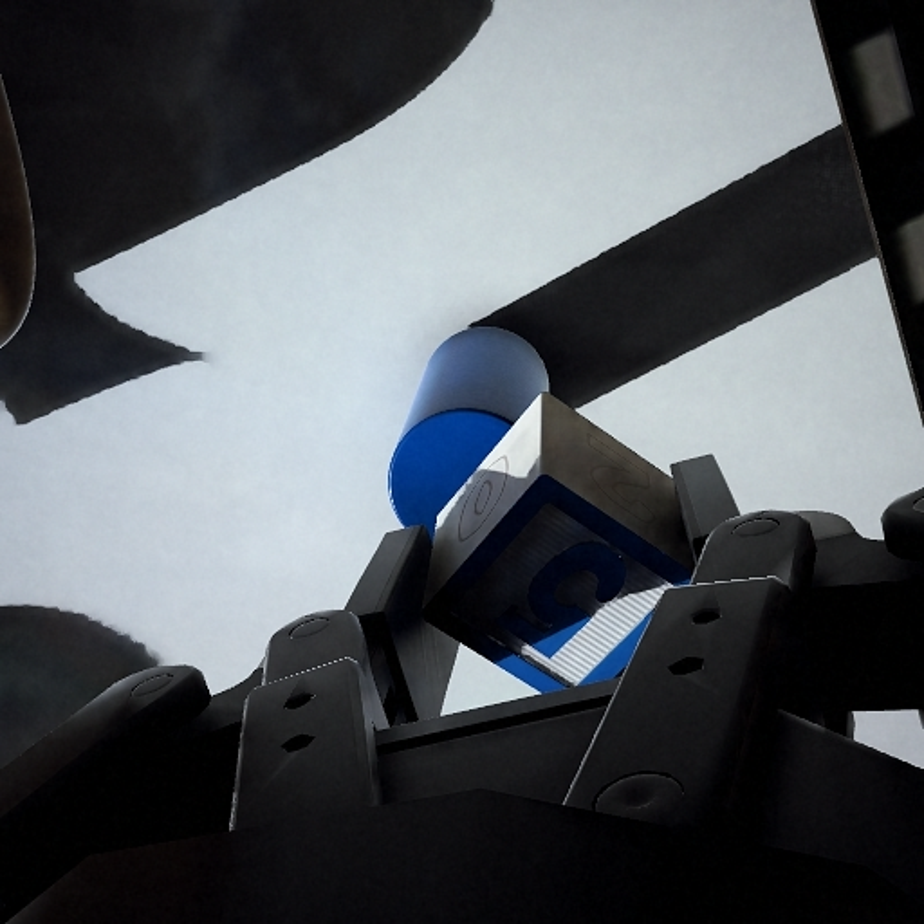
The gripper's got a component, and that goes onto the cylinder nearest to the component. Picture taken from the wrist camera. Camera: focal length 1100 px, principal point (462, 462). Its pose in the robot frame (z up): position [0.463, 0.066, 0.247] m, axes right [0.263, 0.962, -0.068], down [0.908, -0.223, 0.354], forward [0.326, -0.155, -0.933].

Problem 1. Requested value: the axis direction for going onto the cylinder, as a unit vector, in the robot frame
[0.00, 0.00, -1.00]

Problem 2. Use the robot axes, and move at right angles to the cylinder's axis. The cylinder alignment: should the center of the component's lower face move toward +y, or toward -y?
-y

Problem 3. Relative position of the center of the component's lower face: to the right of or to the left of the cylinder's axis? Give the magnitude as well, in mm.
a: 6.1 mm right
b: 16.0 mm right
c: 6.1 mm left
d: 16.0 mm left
b

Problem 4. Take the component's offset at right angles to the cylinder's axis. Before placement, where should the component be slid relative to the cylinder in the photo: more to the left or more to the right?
It should be slid more to the left.

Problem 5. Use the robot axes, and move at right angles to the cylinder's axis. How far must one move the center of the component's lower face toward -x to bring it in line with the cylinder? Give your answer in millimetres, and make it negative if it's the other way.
0.7

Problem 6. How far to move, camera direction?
4.5 mm away from the camera.

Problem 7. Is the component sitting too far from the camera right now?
No

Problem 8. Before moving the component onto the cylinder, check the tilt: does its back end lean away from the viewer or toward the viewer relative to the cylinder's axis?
away

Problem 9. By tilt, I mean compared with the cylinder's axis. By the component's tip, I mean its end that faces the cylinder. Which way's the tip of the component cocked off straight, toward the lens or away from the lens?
Toward

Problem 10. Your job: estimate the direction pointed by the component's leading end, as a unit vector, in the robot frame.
[-0.09, 0.02, -1.00]

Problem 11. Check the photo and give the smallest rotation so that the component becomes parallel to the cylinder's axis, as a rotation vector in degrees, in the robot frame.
[-1, -5, 0]
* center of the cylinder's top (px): (467, 486)
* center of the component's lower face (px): (558, 502)
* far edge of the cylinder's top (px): (463, 560)
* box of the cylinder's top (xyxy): [387, 409, 547, 560]
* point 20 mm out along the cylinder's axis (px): (459, 532)
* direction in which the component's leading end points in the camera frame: [0.06, -0.44, 0.90]
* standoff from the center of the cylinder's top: 15.1 mm
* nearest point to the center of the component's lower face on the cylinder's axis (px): (461, 520)
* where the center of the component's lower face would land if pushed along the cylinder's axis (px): (557, 470)
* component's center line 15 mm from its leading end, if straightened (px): (560, 540)
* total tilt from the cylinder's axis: 5°
